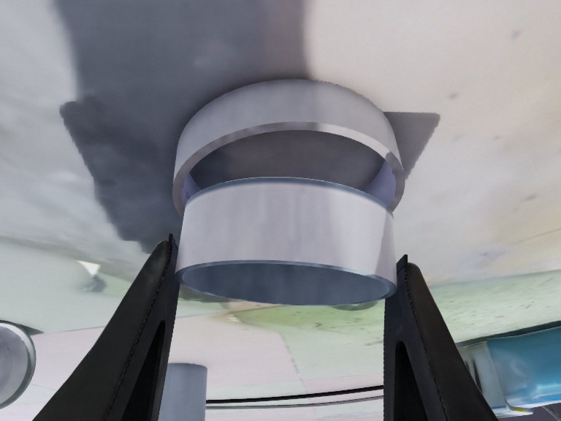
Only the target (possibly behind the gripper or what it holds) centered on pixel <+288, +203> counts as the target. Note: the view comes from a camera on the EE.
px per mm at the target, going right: 3.1
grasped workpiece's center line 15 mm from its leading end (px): [285, 271]
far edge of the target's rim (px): [291, 250]
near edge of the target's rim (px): [284, 130]
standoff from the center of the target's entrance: 10.0 mm
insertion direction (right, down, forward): [-0.04, -0.85, 0.53]
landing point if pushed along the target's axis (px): [286, 193]
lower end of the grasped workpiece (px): [288, 221]
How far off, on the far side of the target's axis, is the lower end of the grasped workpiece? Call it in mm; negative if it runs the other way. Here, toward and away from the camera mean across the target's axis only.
-5.6
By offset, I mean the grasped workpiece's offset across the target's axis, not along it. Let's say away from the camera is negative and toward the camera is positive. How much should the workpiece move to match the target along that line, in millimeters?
-5.6 mm
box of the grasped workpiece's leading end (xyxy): [185, 176, 393, 249]
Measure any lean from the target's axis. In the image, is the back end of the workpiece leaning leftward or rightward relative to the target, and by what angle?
Leftward, 6.4°
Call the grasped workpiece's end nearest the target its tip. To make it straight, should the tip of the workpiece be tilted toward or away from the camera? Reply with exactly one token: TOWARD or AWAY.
AWAY
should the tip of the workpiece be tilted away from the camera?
yes
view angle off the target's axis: 57.2°
